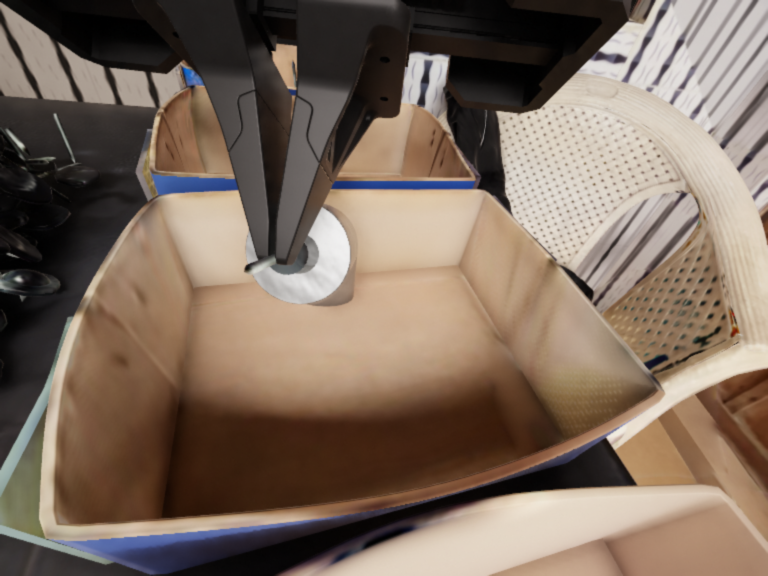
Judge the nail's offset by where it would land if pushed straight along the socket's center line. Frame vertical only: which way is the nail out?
Toward the top

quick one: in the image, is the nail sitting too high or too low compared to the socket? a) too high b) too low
a

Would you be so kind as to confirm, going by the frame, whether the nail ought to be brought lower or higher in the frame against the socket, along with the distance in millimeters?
Lower, 1.2 mm

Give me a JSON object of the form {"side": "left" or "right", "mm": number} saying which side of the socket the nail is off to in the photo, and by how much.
{"side": "left", "mm": 1.3}

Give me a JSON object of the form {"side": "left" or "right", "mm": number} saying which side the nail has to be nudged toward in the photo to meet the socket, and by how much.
{"side": "right", "mm": 1.3}
